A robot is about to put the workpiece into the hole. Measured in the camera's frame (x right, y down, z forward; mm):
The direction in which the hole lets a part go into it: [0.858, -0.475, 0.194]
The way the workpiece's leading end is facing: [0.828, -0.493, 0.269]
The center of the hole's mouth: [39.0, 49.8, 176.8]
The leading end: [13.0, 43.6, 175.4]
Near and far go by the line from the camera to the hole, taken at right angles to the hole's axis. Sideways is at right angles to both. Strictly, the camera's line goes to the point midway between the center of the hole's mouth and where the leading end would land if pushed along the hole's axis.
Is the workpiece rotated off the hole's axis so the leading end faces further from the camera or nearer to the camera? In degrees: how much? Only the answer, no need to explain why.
4 degrees further
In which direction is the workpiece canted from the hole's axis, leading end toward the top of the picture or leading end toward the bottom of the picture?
up
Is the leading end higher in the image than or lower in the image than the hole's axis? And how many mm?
17.9 mm higher
